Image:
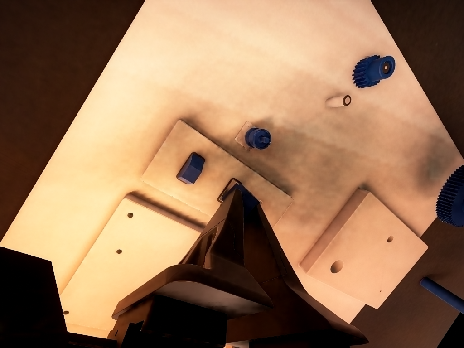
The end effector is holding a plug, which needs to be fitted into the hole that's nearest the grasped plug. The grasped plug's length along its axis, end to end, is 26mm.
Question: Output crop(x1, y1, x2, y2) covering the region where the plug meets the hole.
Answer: crop(190, 130, 290, 230)
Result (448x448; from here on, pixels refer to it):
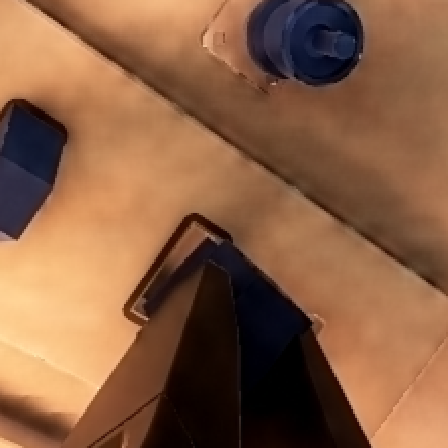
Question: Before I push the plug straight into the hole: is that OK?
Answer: Yes. It's lined up and straight, so slide it straight in.
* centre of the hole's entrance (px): (185, 280)
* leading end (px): (190, 284)
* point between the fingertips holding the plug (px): (228, 304)
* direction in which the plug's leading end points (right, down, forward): [-0.25, -0.27, 0.93]
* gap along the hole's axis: 3.7 mm
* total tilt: 0.5 degrees
